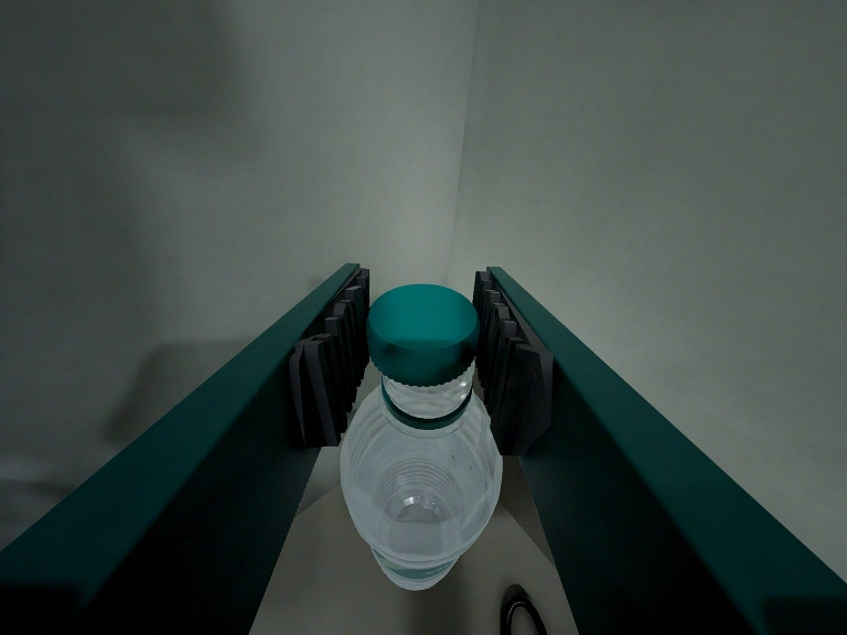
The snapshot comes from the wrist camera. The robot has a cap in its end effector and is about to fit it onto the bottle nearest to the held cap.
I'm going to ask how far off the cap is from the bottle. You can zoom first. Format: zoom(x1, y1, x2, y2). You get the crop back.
zoom(320, 230, 530, 440)
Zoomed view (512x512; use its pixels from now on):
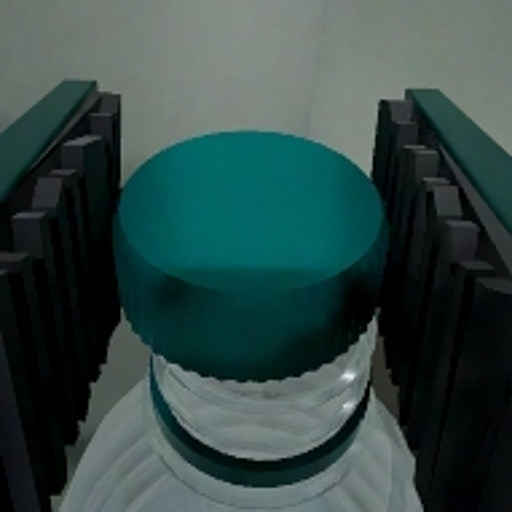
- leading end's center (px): (249, 275)
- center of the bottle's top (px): (264, 309)
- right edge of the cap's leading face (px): (378, 281)
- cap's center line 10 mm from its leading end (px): (250, 212)
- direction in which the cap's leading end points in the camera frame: [-0.02, 0.78, 0.62]
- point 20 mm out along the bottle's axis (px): (273, 182)
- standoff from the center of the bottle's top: 3 mm
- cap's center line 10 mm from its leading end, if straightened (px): (251, 215)
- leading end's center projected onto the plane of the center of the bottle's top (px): (248, 291)
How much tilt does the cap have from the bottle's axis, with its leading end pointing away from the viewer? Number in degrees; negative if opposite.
-3
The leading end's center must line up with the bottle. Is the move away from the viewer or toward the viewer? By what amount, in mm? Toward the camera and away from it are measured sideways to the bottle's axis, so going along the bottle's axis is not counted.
toward, 3 mm
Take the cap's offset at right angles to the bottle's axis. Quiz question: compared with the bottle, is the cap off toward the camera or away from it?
Away from it
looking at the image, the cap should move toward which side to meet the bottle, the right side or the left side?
the right side
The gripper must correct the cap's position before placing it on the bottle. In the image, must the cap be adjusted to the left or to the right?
To the right
